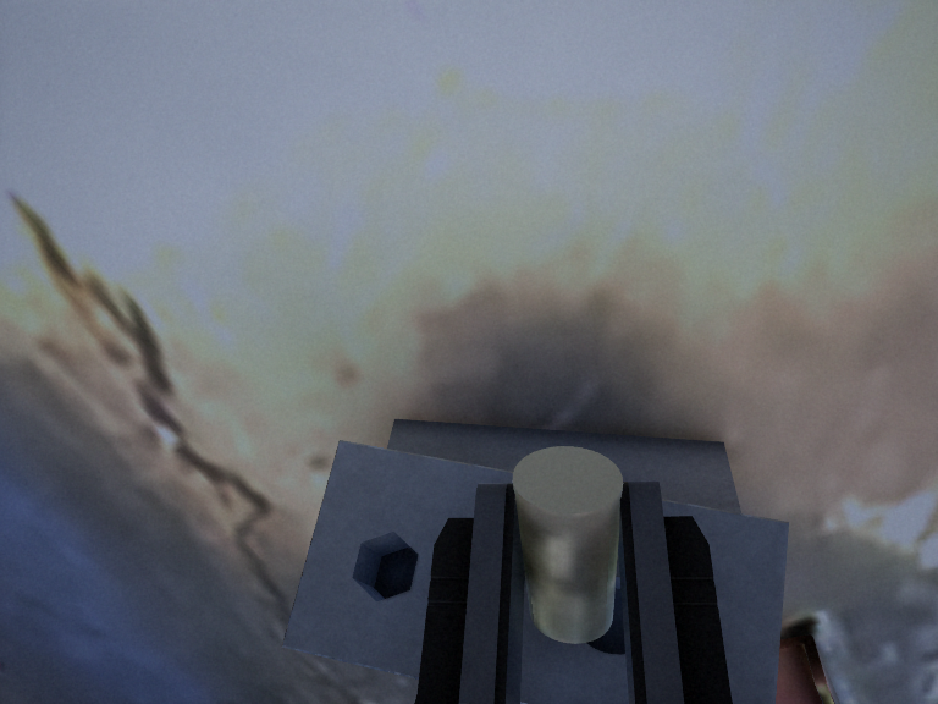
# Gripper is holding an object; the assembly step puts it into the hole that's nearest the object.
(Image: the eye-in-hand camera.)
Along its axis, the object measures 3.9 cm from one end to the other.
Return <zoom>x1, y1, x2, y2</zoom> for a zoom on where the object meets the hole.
<zoom>460, 404, 760, 704</zoom>
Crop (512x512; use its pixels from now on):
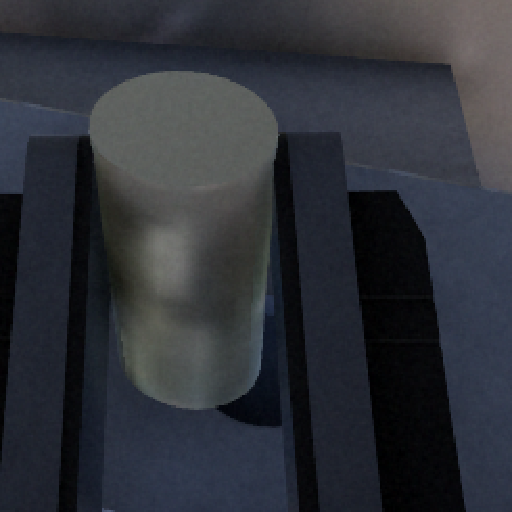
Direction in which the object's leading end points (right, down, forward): [0.09, 0.77, 0.63]
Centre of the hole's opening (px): (264, 359)
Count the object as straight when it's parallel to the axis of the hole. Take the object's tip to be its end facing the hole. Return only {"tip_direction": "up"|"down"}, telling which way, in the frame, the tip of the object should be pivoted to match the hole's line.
{"tip_direction": "up"}
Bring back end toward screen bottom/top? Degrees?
Toward screen bottom, 28°
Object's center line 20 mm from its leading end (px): (187, 248)
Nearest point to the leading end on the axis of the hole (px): (277, 333)
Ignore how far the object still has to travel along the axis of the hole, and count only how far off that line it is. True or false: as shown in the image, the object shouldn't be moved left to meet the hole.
True
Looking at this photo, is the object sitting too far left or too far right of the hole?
It's sitting too far left.
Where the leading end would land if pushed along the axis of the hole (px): (191, 378)
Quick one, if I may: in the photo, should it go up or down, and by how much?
Up, 2.4 mm
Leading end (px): (189, 357)
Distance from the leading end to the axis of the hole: 10.3 mm
